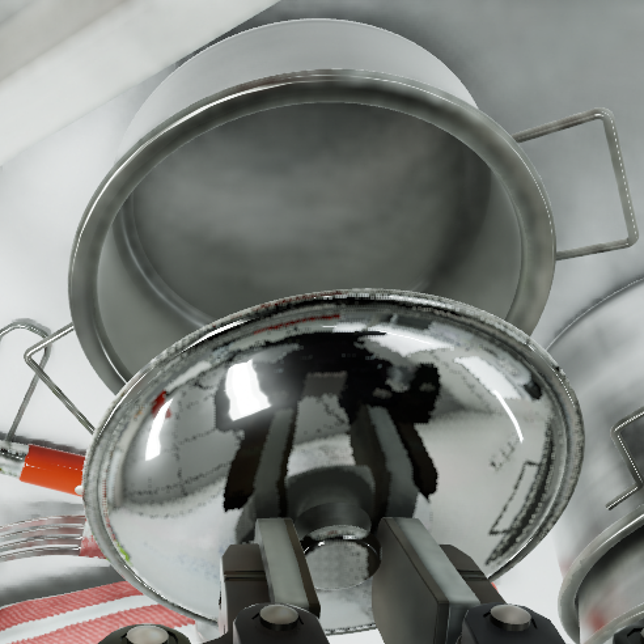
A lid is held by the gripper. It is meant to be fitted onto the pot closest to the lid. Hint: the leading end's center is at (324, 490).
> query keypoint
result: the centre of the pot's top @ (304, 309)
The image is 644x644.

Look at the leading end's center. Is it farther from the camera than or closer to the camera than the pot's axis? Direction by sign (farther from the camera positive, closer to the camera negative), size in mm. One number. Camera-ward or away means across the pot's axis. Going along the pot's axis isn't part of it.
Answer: 15.3

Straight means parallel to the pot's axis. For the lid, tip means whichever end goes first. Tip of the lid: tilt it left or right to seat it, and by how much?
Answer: Right by 3°

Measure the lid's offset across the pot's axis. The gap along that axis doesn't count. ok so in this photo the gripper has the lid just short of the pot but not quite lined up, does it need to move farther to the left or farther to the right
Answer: farther to the left

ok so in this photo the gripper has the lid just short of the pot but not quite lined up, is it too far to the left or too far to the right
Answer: too far to the right

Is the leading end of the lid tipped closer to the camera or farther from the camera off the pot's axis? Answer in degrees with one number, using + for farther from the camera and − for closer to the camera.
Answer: 4

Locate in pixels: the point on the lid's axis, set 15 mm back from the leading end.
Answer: (334, 549)

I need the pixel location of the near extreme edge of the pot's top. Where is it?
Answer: (282, 76)

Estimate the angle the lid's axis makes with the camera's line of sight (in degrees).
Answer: 48°

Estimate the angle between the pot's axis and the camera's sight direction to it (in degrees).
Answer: 40°

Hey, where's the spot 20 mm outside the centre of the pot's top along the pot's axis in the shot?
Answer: (310, 376)

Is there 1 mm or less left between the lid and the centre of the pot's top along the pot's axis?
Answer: no

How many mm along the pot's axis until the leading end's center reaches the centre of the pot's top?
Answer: 36.5 mm

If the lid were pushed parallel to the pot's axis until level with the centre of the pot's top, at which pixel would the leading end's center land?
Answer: (313, 362)

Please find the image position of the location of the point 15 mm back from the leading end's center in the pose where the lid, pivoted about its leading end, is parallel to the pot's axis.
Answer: (330, 553)

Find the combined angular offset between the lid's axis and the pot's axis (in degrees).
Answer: 5°
